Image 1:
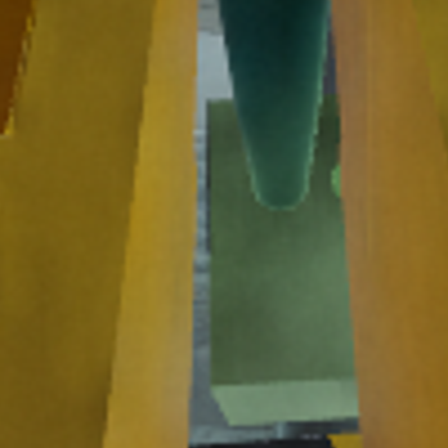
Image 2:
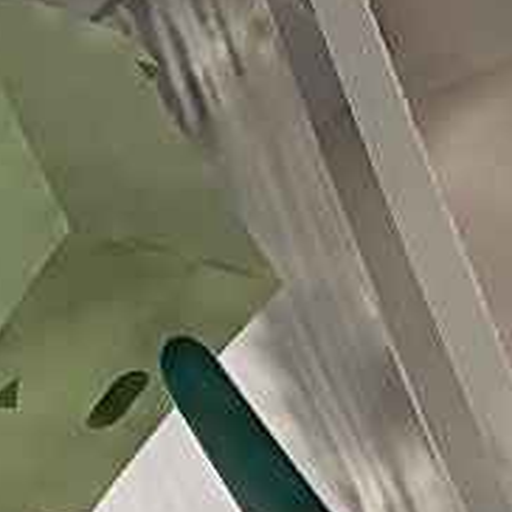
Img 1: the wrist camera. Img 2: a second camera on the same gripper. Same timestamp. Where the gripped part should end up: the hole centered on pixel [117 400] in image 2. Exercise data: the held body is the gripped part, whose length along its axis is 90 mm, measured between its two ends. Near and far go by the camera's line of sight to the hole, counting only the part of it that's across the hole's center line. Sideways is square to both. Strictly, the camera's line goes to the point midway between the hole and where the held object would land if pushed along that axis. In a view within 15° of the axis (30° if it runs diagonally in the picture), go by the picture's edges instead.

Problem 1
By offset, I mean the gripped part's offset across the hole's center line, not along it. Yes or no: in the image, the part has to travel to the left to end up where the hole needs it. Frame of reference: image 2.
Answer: Yes
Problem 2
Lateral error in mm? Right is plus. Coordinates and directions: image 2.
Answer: 6.9 mm
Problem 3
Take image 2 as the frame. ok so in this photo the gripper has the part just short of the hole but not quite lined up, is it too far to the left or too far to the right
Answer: too far to the right
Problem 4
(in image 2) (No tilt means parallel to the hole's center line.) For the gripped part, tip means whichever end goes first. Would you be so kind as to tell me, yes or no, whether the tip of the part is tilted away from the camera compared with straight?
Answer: No
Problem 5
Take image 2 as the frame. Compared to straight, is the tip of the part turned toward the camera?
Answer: Yes
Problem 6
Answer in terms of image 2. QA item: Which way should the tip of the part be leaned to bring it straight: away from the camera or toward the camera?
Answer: The tip should be leaned 3° away from the camera.
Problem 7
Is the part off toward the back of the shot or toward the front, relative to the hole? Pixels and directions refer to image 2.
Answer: Toward the front
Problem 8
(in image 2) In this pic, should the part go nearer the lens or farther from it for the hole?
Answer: Farther
